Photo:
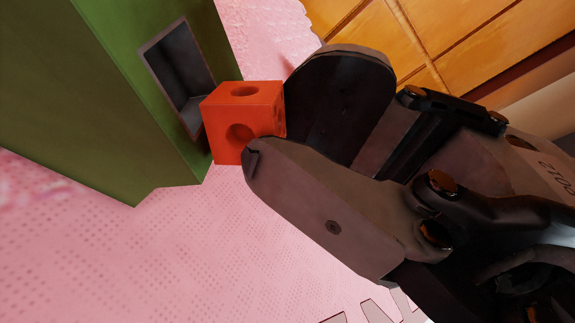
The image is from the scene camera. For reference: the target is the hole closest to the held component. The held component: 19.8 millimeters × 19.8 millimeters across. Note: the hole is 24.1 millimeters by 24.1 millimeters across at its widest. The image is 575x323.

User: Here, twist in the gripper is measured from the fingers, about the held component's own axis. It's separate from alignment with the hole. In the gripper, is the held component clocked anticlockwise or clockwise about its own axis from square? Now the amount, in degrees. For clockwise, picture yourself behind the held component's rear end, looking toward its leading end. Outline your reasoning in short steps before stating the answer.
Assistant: Across its leading end, its midline runs from (211, 91) to (224, 148)
Square in the fingers, that would run from (210, 92) to (226, 146)
So it's rolled about 7° clockwise
Answer: 7° clockwise
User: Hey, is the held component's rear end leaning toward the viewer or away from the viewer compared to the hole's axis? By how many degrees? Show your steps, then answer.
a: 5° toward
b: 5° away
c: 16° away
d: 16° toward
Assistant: If it were straight, the held component would be seen about 62° from end-on
It's seen about 67° from end-on
Its rear end leans 67 - 62 = 5° away from the viewer, so its leading end points toward the viewer
Answer: b
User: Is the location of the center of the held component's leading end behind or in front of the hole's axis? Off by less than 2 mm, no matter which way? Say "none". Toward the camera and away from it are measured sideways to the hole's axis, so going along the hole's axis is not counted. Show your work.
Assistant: Leading end at (218, 121), hole at (189, 78)
Gap along the axis ≈ 3.7 mm
Pushed straight in, it lands at (208, 123)
Its miss has a component of 7.4 px away from the viewer
Scale that way ≈ 1.76 px/mm
Offset = 7.4 / 1.76 = 4.2 mm
Answer: behind
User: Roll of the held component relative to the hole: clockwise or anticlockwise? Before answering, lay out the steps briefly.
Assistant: Across its leading end, its midline runs from (211, 91) to (224, 148)
Matched to the hole, that would run from (209, 93) to (226, 145)
So it's rolled about 10° clockwise
Answer: clockwise
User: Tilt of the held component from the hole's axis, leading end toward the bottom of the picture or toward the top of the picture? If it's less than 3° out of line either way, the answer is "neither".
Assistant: up
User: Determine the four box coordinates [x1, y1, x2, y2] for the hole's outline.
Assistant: [142, 20, 219, 136]
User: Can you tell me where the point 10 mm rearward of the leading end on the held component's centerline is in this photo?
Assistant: (249, 122)
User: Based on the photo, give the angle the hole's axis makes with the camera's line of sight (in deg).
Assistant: 58
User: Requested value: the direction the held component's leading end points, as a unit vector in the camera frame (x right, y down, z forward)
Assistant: [-0.99, -0.03, 0.14]
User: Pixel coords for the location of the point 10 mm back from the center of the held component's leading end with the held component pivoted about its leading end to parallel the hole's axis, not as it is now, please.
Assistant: (248, 117)
